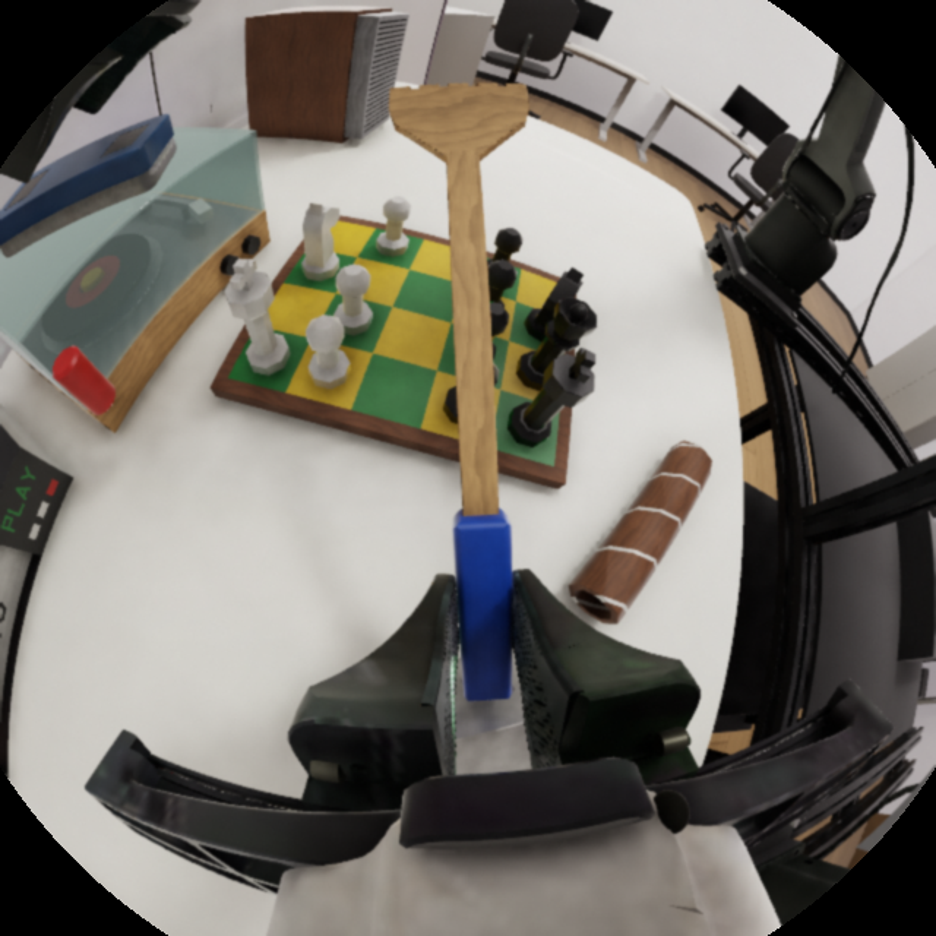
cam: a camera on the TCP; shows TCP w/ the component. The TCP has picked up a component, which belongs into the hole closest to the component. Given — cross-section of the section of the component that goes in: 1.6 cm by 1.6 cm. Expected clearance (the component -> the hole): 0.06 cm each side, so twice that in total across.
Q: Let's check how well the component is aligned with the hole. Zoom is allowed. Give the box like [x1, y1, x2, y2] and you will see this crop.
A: [370, 500, 650, 780]
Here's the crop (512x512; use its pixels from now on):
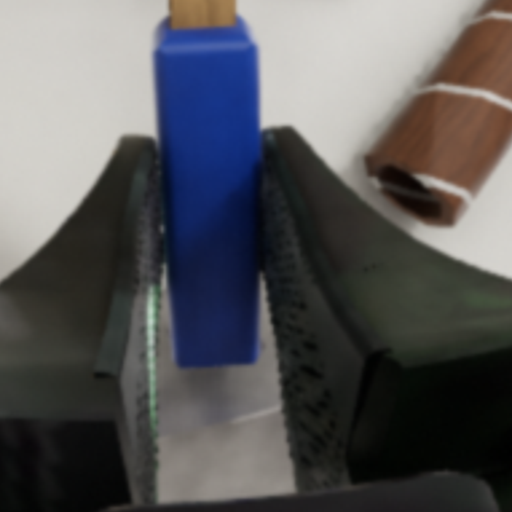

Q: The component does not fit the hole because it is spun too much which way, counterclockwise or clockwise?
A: clockwise

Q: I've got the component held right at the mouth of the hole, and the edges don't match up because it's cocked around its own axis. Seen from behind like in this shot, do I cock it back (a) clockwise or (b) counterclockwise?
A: b

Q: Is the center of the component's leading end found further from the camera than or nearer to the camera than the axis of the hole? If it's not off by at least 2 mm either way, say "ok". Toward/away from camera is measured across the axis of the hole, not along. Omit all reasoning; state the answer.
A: Nearer

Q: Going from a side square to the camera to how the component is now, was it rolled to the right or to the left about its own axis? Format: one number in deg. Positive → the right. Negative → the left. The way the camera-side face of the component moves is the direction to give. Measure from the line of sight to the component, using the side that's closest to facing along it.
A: 2

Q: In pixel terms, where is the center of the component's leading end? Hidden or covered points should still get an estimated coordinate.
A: [214, 347]

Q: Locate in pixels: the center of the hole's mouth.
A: [215, 338]

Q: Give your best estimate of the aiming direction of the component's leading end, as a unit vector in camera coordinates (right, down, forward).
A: [0.05, 0.99, 0.16]

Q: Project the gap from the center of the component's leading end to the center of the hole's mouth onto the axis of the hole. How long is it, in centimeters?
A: 0.51 cm

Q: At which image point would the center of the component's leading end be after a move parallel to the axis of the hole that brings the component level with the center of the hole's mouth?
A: [215, 365]

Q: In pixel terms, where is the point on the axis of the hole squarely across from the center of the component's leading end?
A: [215, 320]

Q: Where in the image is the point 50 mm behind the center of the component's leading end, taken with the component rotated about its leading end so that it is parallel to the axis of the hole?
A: [210, 116]

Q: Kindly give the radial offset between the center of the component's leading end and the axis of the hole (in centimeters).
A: 0.81 cm

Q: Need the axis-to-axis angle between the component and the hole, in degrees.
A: 1°
